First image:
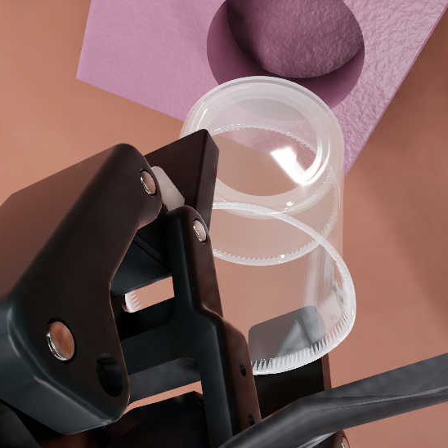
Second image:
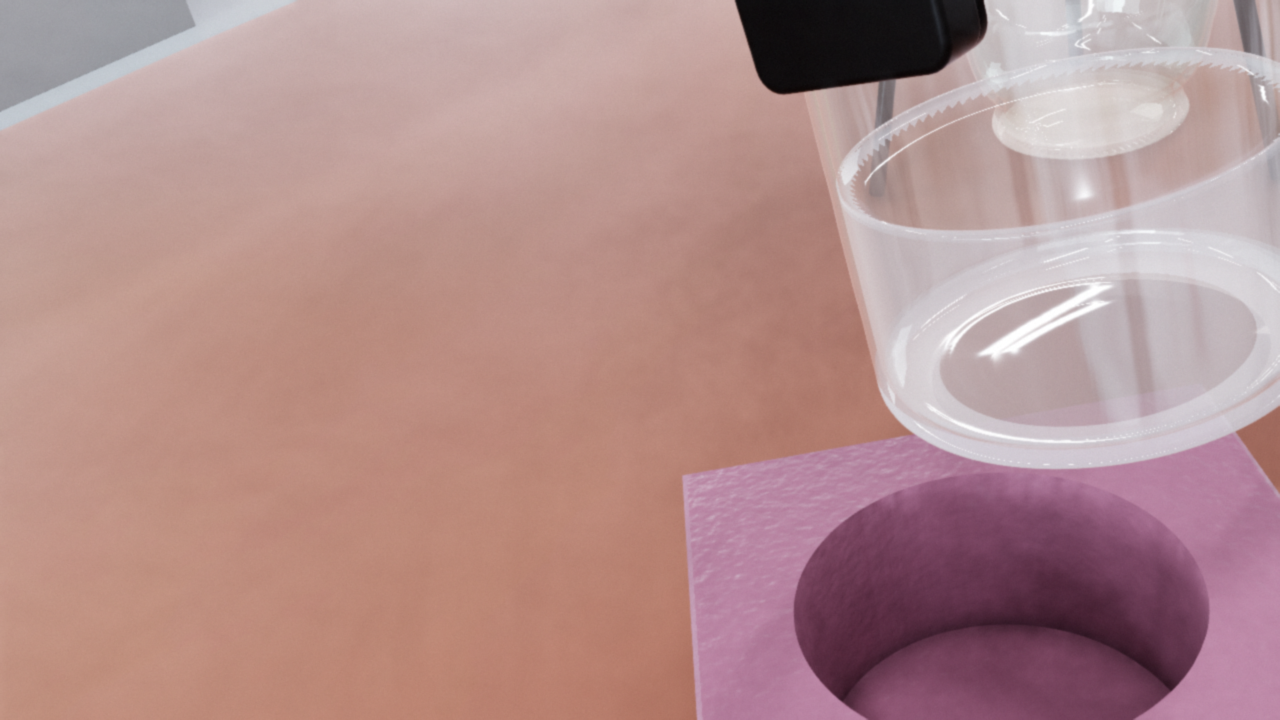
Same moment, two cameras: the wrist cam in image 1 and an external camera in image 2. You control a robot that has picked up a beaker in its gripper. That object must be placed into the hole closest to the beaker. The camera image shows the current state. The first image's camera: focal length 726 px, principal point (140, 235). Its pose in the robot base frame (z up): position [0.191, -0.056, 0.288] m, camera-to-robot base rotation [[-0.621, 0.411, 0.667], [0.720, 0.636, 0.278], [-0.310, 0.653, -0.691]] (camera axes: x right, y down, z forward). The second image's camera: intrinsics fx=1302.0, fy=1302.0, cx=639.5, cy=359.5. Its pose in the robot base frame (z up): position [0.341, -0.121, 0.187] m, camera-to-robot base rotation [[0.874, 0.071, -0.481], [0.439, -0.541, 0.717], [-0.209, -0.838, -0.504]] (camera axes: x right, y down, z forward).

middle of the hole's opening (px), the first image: (282, 54)
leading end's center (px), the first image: (260, 146)
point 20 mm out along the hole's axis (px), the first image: (272, 83)
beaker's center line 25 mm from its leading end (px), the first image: (252, 190)
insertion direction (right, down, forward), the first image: [0.31, -0.65, 0.69]
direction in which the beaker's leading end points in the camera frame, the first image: [0.22, -0.62, 0.75]
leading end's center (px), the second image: (1093, 355)
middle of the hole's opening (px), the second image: (992, 594)
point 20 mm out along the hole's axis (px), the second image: (980, 476)
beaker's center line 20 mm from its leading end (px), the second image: (1068, 209)
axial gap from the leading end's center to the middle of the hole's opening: 32 mm
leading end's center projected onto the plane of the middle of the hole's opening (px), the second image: (1101, 553)
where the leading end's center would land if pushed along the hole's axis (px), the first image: (278, 95)
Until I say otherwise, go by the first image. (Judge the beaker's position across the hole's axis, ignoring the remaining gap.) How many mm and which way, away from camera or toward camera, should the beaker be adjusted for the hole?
16 mm toward the camera.
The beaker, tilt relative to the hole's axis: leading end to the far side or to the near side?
far side
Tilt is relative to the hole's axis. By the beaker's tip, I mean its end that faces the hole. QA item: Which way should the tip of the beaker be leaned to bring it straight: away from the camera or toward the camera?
The tip should be leaned 5° toward the camera.
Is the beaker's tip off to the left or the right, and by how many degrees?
The left, 5°
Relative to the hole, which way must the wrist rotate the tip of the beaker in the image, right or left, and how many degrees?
Right, 5 degrees
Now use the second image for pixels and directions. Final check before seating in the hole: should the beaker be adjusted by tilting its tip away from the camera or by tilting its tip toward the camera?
It should be adjusted by tilting its tip 3° away from the camera.
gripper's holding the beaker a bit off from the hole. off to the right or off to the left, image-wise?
to the right
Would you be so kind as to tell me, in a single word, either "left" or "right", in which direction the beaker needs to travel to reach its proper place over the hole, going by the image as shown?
left
